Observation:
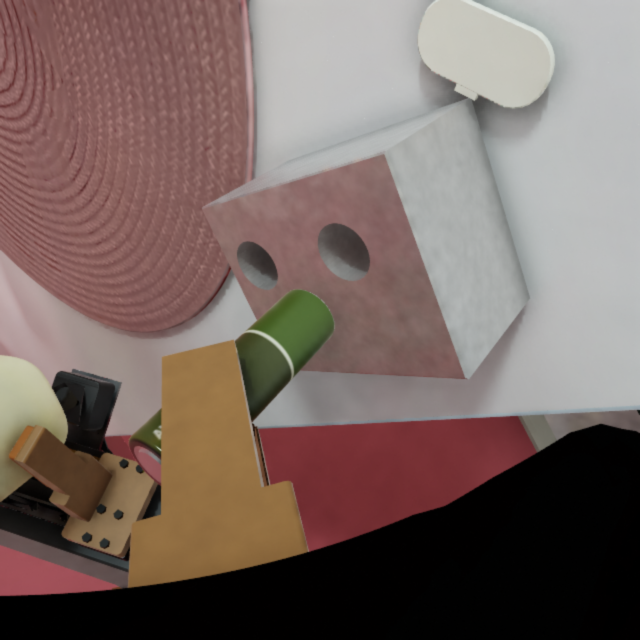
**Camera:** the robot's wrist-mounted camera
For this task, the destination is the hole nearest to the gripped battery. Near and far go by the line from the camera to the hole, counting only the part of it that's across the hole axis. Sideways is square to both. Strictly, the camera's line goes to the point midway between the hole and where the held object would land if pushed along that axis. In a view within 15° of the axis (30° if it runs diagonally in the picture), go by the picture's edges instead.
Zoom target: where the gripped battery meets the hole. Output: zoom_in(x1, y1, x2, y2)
zoom_in(150, 100, 440, 390)
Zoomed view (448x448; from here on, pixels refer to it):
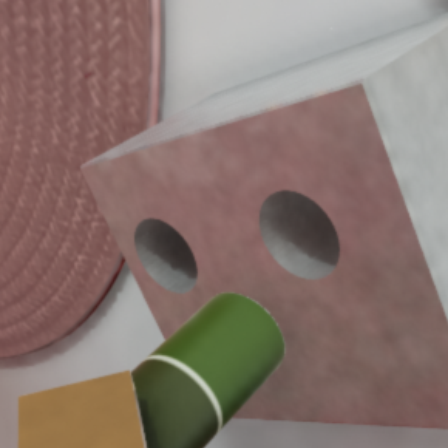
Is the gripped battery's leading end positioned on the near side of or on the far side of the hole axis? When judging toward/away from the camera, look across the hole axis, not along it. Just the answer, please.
near side
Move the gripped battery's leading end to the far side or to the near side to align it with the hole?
far side
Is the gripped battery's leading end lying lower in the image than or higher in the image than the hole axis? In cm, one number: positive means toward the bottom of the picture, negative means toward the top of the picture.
0.64
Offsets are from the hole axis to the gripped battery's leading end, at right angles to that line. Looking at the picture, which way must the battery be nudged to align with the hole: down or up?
Up
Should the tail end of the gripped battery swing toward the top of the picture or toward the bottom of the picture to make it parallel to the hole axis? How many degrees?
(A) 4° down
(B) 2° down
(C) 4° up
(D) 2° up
C
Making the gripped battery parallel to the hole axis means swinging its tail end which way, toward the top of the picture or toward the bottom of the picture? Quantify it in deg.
up, 4°
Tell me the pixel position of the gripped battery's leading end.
[252, 325]
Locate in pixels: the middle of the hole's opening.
[298, 236]
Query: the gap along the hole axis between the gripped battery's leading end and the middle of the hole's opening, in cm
2.08 cm
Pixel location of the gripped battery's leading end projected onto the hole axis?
[219, 297]
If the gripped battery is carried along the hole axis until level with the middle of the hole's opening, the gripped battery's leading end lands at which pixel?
[329, 260]
